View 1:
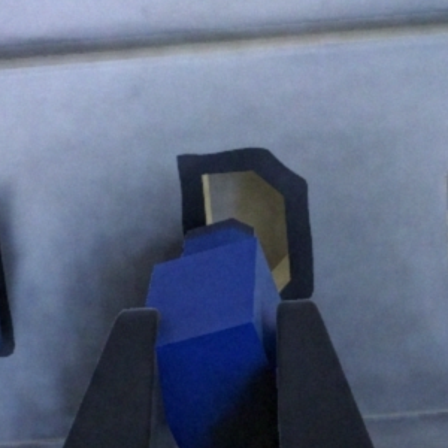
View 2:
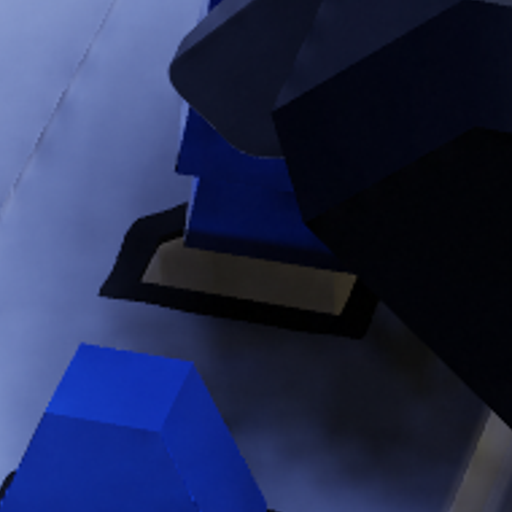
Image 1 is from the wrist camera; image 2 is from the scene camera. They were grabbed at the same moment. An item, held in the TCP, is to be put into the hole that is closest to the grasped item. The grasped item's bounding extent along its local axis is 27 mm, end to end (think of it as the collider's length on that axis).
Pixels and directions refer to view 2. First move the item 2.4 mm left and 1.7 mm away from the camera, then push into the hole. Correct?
Not yet. Swing the item's rear end 11° left and 6° away from the camera, pivoting on its leading end. Then make that move, and guide it straight in.
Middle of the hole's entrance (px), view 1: [245, 244]
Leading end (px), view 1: [239, 279]
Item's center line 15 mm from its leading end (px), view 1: [234, 352]
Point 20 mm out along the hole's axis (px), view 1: [243, 301]
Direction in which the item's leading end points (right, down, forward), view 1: [0.02, -0.42, 0.91]
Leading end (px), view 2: [282, 230]
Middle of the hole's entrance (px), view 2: [256, 265]
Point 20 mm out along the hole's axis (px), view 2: [249, 83]
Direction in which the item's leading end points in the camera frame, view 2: [-0.19, 0.72, 0.67]
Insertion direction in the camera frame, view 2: [0.00, 0.79, 0.61]
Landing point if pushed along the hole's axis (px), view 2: [283, 277]
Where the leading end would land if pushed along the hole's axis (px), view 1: [240, 266]
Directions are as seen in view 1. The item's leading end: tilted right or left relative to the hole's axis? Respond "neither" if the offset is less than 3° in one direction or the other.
neither
